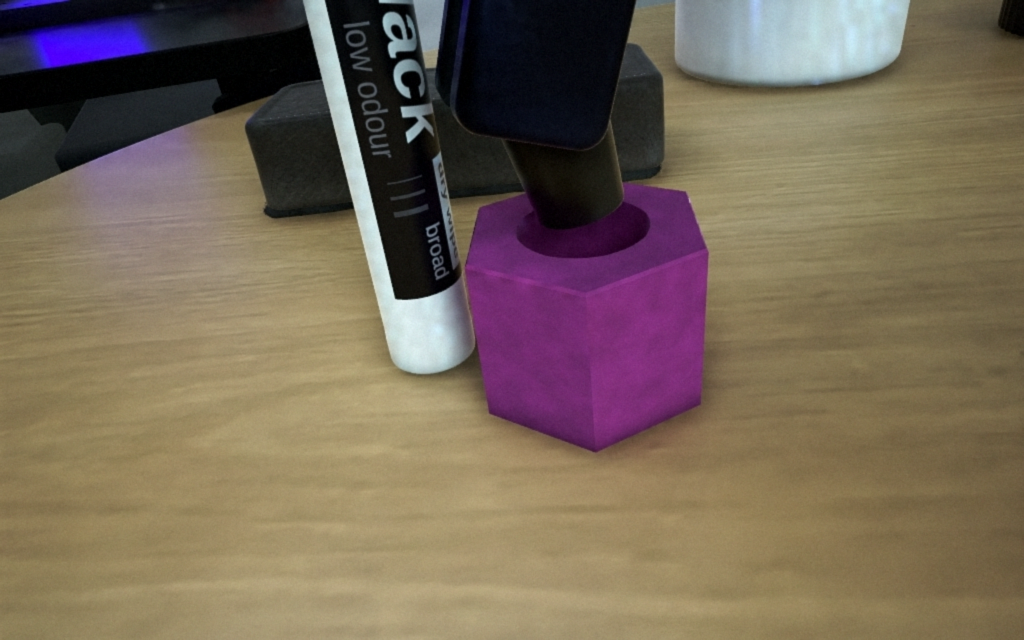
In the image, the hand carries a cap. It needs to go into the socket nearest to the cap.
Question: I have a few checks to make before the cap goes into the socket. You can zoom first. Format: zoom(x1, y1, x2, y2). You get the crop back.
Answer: zoom(430, 100, 670, 340)
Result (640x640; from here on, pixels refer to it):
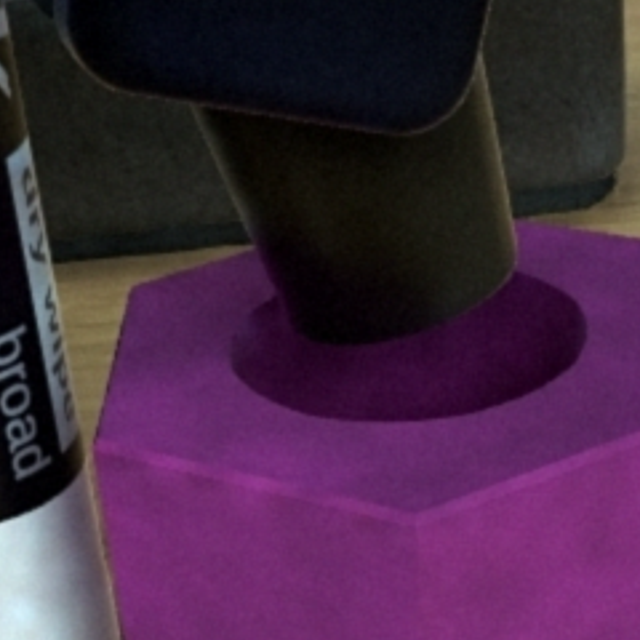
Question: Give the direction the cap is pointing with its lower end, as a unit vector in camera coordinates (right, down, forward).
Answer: [0.33, 0.80, 0.51]
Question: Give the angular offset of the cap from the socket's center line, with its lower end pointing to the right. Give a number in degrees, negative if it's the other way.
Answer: 12.7
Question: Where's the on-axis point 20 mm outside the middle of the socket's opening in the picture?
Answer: (387, 25)
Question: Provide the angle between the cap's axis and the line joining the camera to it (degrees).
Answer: 66.0
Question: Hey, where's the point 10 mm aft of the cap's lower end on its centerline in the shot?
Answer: (357, 142)
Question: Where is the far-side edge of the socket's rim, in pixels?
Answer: (401, 261)
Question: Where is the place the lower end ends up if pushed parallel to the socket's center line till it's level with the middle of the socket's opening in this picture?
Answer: (405, 332)
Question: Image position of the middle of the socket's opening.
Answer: (406, 335)
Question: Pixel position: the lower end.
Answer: (402, 286)
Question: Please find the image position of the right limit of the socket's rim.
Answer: (588, 321)
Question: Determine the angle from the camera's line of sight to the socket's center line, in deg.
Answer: 63.7
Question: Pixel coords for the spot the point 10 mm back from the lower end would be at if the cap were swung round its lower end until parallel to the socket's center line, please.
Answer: (393, 135)
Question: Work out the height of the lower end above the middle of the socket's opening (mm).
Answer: 3.2
